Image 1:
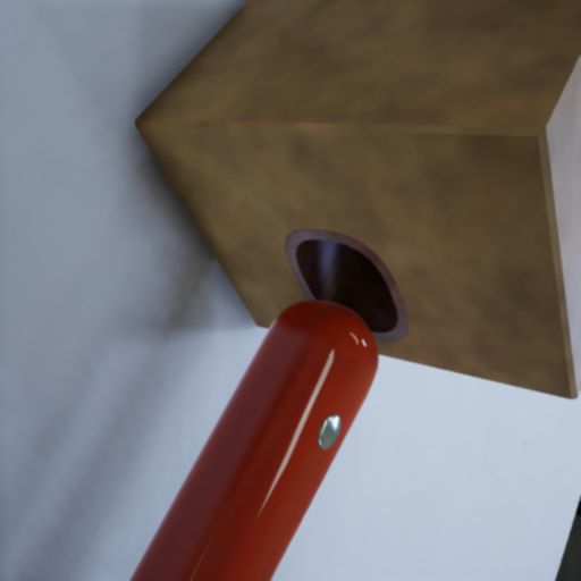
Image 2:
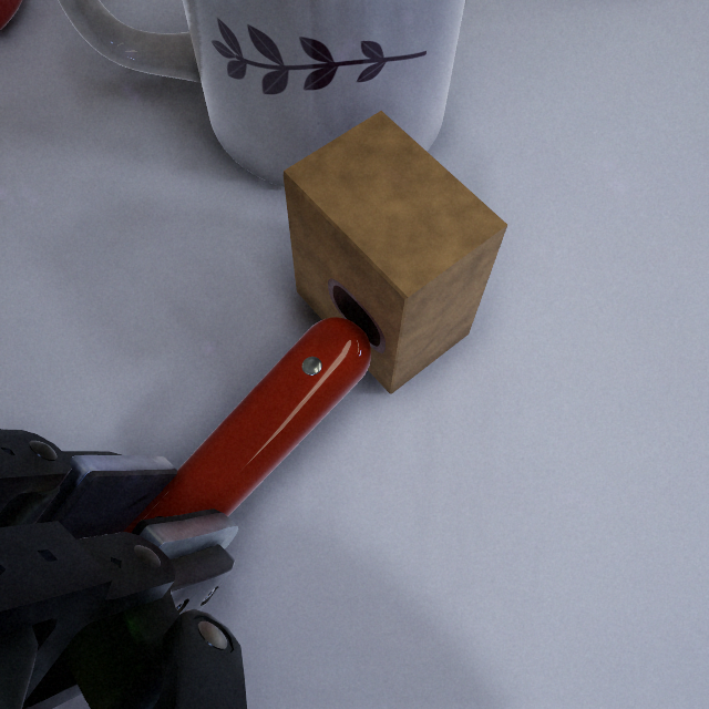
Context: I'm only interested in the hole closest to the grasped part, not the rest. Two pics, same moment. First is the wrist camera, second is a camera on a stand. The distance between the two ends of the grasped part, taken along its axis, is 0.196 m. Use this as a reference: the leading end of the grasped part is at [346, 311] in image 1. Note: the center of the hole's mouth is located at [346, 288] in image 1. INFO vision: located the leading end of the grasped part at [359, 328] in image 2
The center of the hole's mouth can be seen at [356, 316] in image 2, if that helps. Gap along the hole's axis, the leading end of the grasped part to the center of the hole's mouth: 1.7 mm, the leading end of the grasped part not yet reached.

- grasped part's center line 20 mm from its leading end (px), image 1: [278, 436]
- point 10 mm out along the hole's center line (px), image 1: [313, 344]
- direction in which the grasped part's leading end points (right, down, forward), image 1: [0.48, -0.82, 0.32]
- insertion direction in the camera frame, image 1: [0.47, -0.74, 0.48]
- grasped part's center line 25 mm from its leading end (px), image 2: [291, 399]
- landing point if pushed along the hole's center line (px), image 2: [364, 325]
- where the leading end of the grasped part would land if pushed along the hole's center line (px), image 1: [351, 303]

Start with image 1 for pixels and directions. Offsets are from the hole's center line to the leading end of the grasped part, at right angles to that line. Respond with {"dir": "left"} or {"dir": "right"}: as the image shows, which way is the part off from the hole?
{"dir": "right"}

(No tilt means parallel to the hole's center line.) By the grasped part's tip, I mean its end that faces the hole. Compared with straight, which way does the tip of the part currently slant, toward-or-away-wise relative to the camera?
Toward the camera

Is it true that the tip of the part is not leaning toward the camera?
No

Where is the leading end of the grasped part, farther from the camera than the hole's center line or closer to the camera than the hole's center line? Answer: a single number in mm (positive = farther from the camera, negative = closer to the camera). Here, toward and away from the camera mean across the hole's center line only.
2.7

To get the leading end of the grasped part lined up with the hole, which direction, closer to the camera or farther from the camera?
closer

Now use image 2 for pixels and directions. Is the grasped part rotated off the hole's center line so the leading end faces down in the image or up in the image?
up

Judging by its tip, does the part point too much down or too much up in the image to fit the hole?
up
